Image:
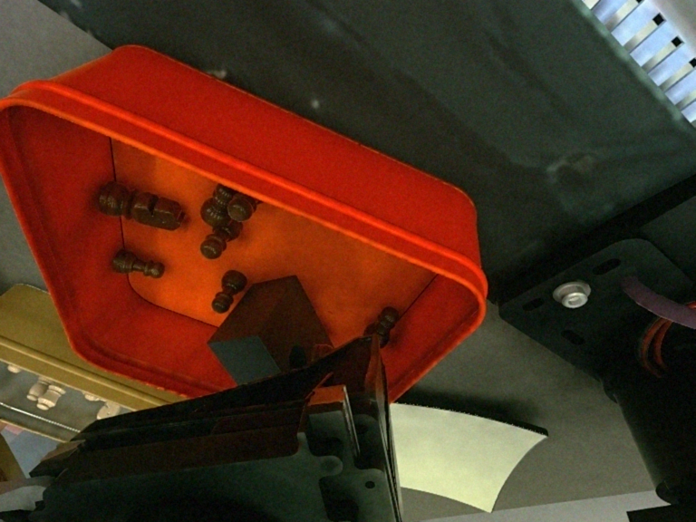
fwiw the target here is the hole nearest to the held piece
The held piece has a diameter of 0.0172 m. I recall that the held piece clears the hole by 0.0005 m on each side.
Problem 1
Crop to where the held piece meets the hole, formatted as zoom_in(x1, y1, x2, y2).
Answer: zoom_in(240, 320, 340, 420)
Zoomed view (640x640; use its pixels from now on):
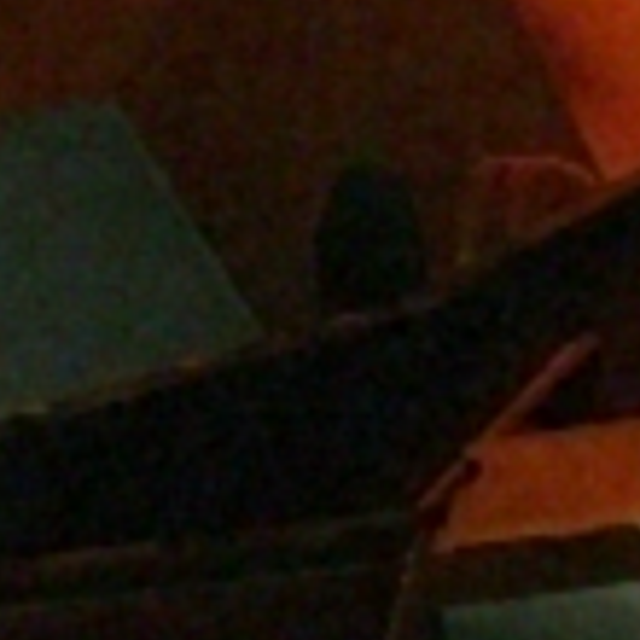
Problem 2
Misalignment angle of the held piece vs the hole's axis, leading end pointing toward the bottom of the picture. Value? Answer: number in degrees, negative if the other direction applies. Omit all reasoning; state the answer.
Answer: -3.1
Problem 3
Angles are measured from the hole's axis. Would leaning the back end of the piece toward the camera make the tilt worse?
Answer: No
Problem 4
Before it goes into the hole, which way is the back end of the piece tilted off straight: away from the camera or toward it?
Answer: The back end is tilted 6.0° away from the camera.
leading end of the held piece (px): (489, 260)
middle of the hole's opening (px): (373, 266)
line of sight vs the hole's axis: 57.5°
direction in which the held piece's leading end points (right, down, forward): [-0.95, 0.12, 0.29]
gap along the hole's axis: 12.1 mm
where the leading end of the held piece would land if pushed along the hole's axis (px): (371, 273)
